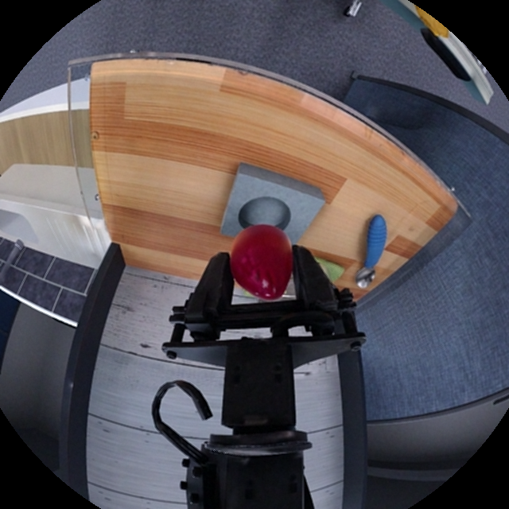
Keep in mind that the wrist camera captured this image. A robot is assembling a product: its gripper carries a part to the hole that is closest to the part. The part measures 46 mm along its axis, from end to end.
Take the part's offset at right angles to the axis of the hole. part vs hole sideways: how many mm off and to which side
3.2 mm, left
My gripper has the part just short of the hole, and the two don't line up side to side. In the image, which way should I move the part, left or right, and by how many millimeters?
Right, 3.2 mm
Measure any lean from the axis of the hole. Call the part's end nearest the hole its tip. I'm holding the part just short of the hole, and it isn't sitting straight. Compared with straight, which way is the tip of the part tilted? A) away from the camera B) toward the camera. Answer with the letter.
A
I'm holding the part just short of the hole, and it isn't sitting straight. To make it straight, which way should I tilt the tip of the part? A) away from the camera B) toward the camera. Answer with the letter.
B
